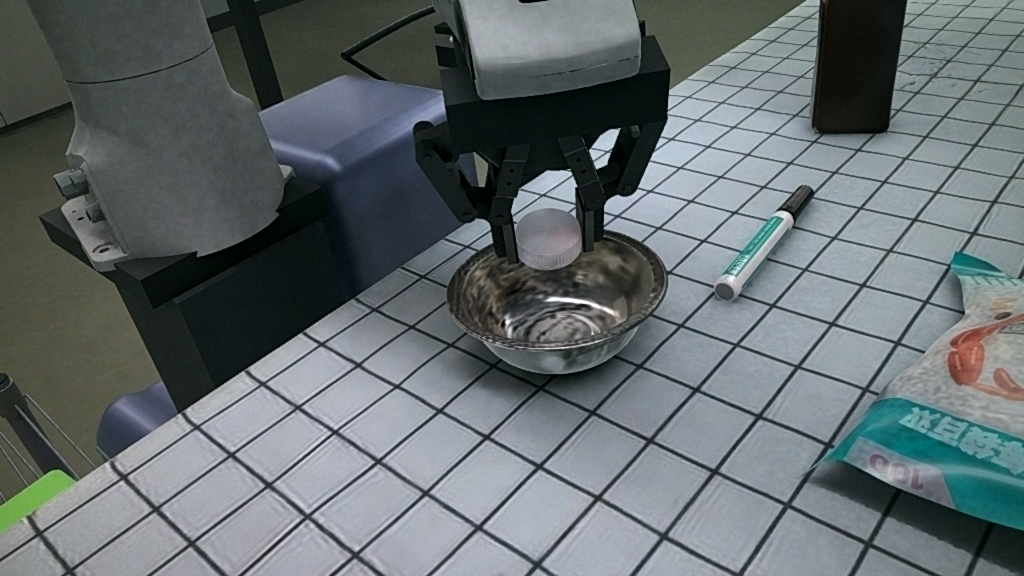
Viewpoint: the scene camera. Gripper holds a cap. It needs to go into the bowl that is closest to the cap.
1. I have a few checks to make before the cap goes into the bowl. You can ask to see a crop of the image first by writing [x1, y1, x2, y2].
[380, 40, 800, 460]
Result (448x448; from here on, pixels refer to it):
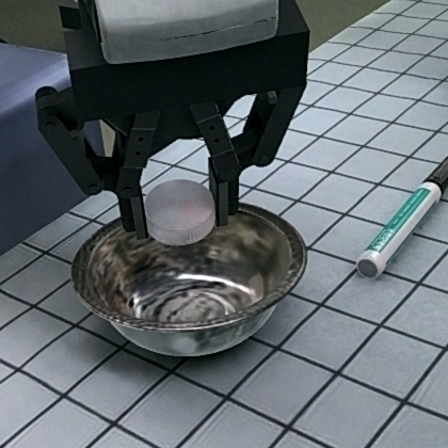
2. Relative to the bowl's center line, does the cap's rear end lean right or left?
right
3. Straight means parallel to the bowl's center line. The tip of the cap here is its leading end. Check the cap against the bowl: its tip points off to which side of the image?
Left
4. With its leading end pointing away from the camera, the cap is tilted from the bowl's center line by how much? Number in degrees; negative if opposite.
13
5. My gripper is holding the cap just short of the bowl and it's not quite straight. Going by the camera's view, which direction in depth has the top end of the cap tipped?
Toward the camera
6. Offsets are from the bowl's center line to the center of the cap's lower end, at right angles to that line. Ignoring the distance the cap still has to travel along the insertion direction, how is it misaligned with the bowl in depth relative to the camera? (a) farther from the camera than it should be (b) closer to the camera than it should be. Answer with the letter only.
a
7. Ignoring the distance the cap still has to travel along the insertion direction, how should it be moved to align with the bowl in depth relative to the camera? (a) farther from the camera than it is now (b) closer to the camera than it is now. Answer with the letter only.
b
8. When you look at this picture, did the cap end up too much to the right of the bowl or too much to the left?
left
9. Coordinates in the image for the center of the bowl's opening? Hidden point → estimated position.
(187, 255)
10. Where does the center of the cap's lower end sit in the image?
(179, 220)
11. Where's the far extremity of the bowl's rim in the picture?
(181, 203)
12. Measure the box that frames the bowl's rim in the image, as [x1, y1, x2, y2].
[83, 201, 293, 321]
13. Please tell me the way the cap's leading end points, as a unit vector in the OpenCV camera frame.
[0.09, 0.68, 0.73]
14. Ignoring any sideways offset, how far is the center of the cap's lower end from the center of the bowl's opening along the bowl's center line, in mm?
13.0 mm
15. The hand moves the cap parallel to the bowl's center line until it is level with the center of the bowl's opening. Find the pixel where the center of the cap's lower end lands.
(181, 239)
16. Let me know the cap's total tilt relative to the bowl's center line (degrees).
13°
